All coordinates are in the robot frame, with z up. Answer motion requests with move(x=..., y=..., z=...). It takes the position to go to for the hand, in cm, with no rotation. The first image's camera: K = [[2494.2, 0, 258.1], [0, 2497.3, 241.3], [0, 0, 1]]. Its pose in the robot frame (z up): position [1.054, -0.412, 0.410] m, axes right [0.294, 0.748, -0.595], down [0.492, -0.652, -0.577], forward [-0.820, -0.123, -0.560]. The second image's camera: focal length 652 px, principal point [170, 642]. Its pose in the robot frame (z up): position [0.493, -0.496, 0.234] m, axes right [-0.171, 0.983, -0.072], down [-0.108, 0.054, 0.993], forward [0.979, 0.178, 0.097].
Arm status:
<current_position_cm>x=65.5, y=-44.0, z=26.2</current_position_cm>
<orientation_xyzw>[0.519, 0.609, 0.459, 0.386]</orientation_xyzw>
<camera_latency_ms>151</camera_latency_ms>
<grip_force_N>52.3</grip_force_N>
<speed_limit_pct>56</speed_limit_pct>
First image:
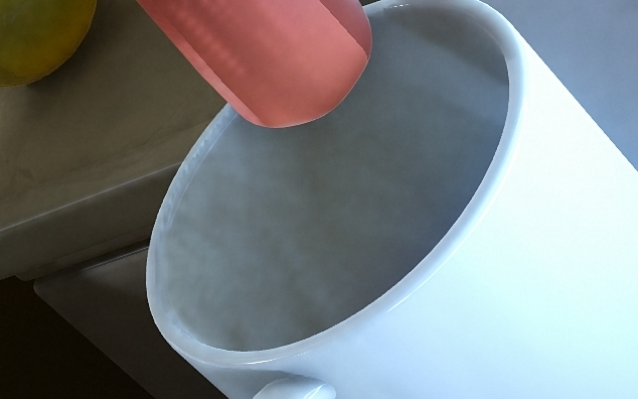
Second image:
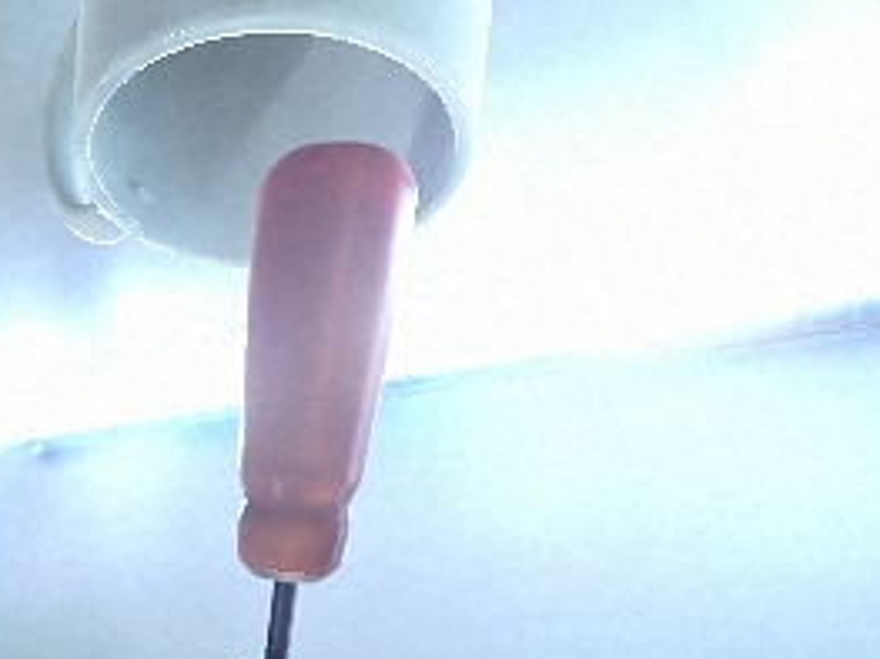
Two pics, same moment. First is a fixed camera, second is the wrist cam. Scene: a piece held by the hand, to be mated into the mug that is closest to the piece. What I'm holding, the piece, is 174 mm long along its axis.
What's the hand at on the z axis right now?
26.2
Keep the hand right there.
move(x=65.5, y=-44.0, z=26.2)
